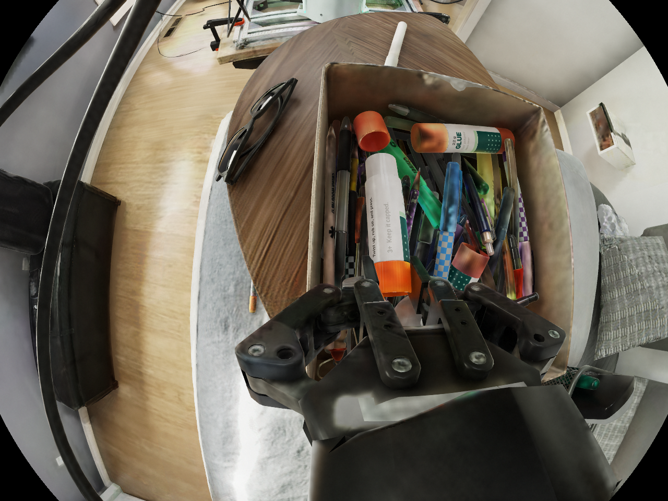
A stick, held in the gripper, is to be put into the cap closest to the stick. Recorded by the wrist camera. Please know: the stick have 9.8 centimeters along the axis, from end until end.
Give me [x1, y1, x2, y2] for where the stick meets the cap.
[280, 110, 450, 280]
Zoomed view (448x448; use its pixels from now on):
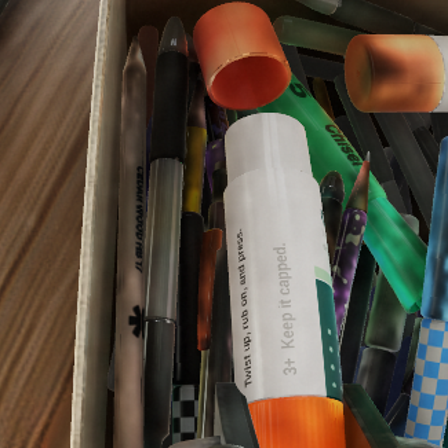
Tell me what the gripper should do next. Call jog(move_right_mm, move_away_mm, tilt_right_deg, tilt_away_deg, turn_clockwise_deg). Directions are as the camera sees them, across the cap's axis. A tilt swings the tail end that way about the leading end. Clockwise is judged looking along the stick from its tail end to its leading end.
jog(0.8, 0.0, 9, 1, 0)
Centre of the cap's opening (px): (249, 83)
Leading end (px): (265, 137)
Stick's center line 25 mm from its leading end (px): (273, 211)
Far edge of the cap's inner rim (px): (257, 106)
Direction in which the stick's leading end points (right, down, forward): [-0.01, -0.96, 0.29]
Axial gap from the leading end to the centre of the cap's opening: 22 mm
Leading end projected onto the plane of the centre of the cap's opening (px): (247, 83)
